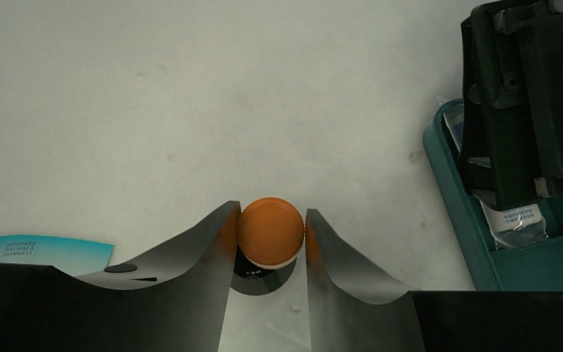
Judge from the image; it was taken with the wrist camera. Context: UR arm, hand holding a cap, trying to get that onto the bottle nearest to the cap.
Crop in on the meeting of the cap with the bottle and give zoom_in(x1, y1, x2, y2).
zoom_in(210, 170, 360, 320)
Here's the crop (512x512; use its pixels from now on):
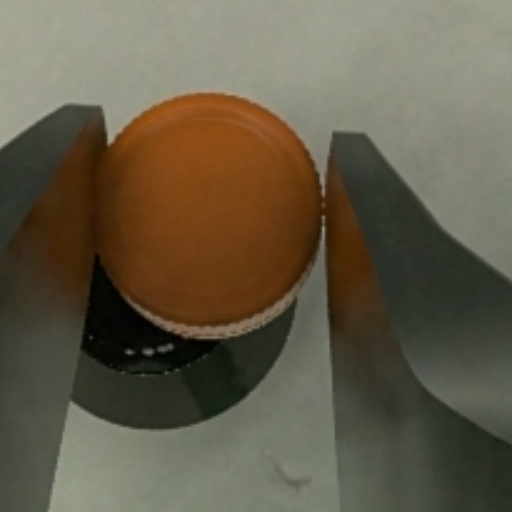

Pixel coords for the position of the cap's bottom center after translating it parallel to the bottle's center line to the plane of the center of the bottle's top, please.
(211, 227)

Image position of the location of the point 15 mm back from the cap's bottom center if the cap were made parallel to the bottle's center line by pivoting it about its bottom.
(207, 207)

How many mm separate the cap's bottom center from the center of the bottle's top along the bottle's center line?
Unclear when looking along the axis: probably 0 to 15 mm. A look from the side would help.

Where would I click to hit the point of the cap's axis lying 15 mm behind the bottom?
(206, 206)

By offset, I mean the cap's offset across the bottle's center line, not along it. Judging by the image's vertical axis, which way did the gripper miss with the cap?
Up

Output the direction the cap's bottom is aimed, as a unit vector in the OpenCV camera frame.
[0.01, 0.30, 0.95]

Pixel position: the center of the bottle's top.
(139, 257)

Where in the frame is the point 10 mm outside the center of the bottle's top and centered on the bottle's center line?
(132, 248)

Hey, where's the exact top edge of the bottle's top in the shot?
(141, 168)

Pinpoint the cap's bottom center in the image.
(210, 224)
